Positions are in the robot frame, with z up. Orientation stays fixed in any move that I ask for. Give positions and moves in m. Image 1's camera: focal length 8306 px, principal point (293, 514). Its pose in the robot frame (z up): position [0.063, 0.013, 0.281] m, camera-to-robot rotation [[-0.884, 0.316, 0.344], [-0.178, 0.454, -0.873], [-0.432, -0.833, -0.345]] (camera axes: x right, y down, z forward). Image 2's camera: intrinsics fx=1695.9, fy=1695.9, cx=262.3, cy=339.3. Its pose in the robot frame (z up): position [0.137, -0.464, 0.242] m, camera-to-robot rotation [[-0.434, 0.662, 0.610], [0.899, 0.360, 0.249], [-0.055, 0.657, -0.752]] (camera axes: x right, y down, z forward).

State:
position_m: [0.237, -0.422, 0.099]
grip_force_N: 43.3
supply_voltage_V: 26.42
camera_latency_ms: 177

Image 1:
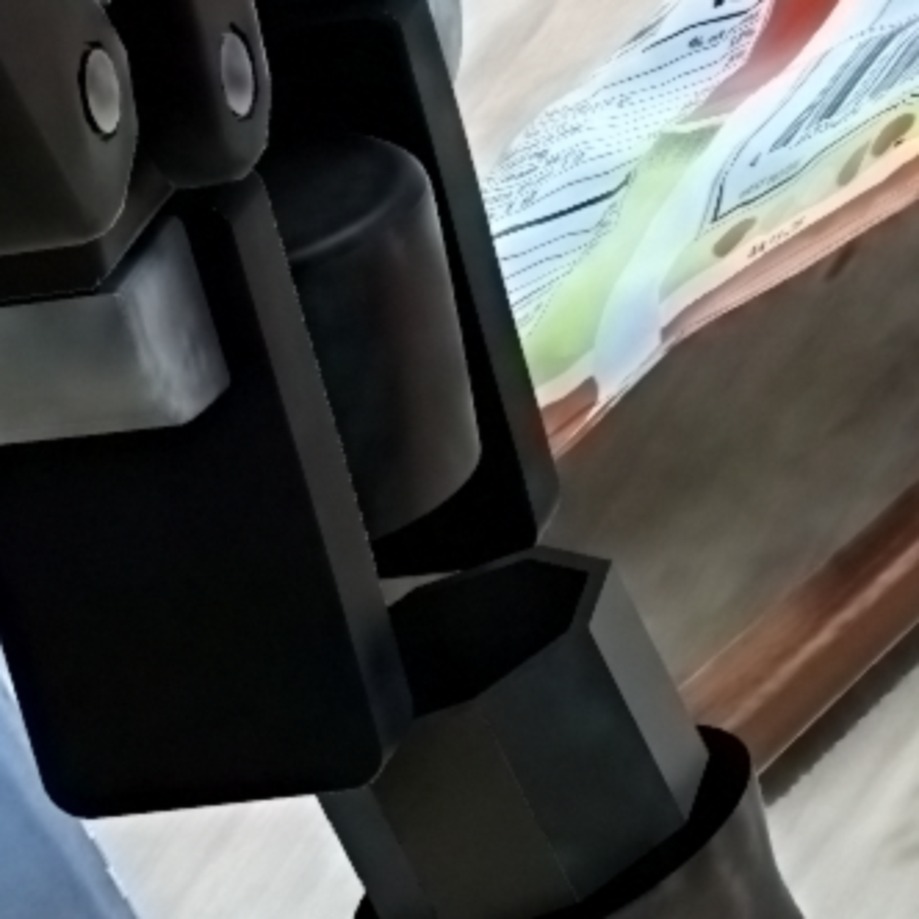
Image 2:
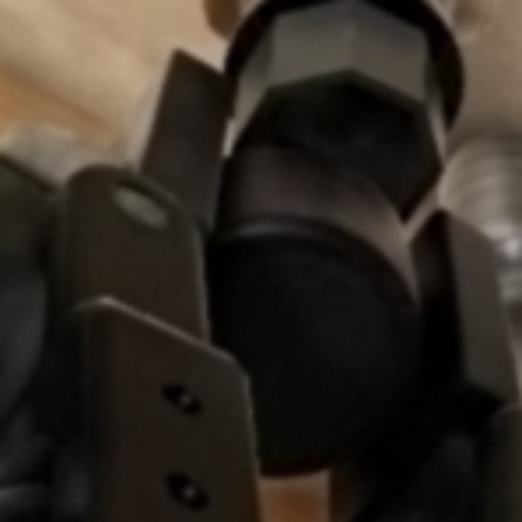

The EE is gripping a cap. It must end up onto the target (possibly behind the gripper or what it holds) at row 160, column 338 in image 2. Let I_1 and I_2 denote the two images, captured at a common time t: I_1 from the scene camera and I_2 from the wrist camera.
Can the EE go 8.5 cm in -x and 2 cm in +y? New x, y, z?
[0.152, -0.402, 0.099]
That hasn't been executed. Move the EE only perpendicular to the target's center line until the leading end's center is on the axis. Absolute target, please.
[0.230, -0.419, 0.099]
